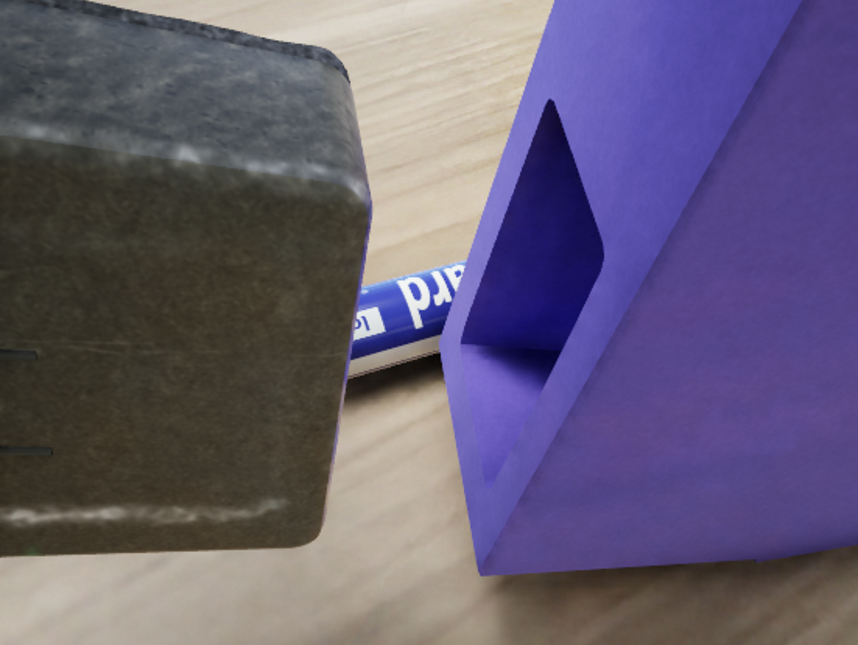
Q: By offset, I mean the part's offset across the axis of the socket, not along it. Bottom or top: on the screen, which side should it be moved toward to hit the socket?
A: top
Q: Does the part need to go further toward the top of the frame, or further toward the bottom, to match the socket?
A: Further toward the top
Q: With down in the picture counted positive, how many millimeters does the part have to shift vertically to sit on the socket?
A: -2.6 mm
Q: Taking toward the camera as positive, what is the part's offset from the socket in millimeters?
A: 16.3 mm
